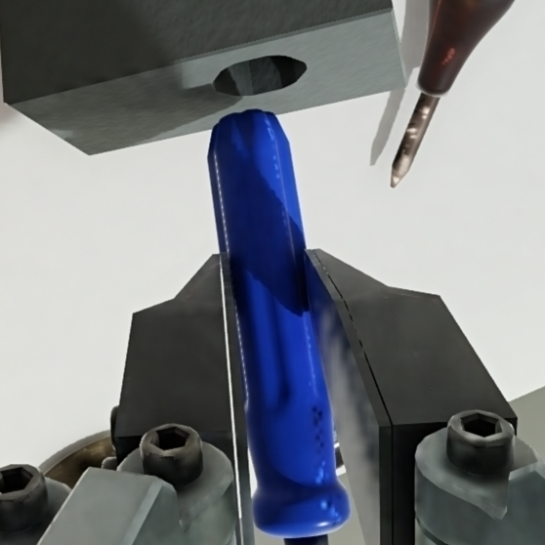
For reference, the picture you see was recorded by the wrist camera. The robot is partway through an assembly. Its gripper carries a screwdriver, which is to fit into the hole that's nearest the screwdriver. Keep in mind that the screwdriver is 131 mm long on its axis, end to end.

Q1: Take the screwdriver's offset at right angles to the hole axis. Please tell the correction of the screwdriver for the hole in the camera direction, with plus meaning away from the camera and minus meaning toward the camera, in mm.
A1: -3 mm

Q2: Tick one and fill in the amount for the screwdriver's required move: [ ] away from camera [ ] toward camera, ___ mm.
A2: Toward camera, 3 mm

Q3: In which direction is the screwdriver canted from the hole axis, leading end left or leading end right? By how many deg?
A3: 1° left

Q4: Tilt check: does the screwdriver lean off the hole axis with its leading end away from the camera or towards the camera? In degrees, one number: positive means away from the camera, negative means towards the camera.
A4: -1
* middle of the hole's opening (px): (259, 76)
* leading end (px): (243, 116)
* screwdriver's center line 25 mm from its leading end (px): (264, 260)
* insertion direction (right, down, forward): [-0.10, -0.96, 0.25]
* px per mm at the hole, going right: 6.0
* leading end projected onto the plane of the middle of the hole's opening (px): (239, 85)
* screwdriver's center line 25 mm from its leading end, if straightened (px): (263, 260)
